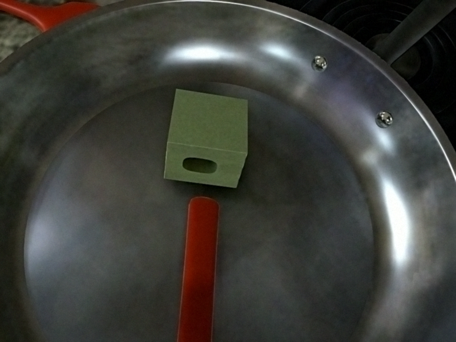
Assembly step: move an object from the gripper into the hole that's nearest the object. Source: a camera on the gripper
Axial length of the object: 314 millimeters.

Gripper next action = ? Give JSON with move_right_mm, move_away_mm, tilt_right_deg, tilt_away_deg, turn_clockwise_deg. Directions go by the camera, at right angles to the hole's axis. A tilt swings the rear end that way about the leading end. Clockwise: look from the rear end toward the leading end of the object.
{"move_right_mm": -4.4, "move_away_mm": 5.3, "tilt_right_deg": 0, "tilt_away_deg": 10, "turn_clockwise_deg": 0}
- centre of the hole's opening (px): [199, 165]
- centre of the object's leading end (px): [204, 199]
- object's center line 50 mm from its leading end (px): [198, 277]
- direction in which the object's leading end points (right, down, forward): [0.01, -0.66, 0.76]
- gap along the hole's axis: 28.3 mm
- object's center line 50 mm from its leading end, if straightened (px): [197, 286]
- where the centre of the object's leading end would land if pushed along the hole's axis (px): [207, 160]
